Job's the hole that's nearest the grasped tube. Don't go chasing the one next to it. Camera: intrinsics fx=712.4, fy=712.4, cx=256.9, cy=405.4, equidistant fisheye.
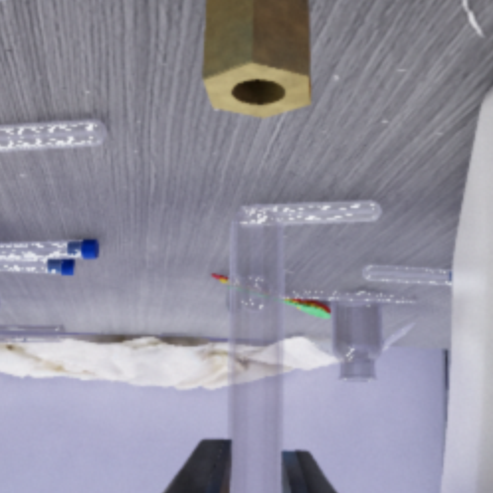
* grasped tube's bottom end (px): x=257, y=206
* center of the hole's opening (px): x=258, y=92
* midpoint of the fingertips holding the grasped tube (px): x=255, y=439
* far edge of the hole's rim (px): x=258, y=104
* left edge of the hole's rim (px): x=231, y=92
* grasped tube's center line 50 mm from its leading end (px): x=255, y=430
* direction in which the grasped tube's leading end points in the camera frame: [0.01, -0.99, 0.11]
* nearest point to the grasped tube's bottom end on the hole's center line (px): x=256, y=205
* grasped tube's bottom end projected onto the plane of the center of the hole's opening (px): x=259, y=93
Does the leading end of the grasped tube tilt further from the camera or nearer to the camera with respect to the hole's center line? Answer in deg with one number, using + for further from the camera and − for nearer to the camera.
3
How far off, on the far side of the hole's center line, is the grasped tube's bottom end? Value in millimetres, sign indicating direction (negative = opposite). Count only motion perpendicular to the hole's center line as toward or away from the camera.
0.5
